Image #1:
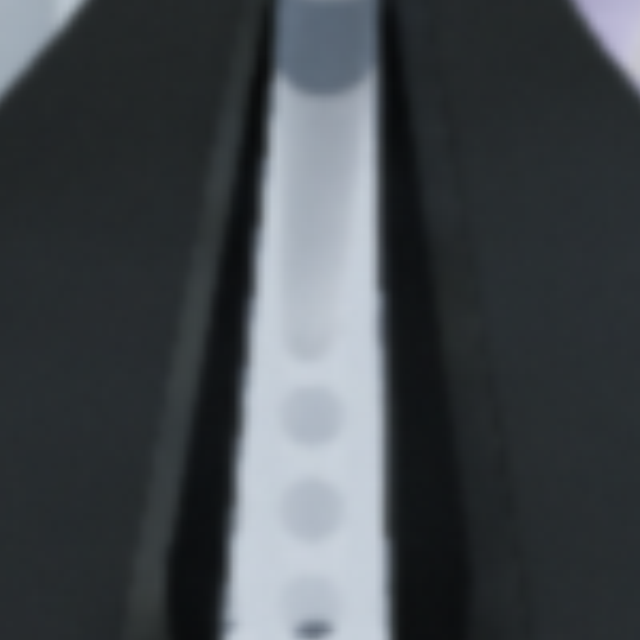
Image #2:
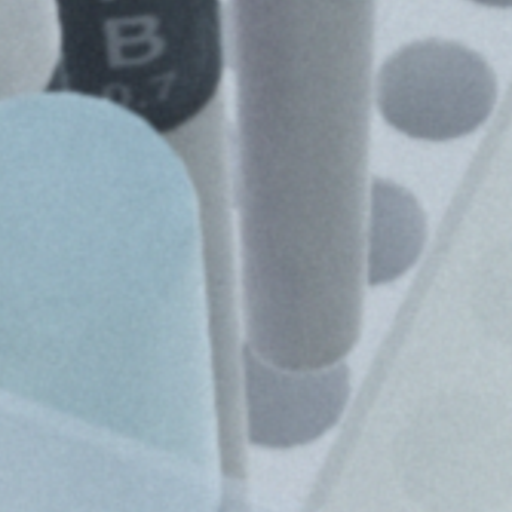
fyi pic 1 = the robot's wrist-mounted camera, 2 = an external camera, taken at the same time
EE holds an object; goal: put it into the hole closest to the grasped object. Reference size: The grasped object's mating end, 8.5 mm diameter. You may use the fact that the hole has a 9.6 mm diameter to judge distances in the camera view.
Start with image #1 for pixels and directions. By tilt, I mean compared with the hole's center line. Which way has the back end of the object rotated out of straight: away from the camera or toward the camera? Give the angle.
Toward the camera, 6°
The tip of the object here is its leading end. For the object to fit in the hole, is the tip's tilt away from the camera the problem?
Yes
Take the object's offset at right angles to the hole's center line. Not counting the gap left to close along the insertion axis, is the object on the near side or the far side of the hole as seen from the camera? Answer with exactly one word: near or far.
near
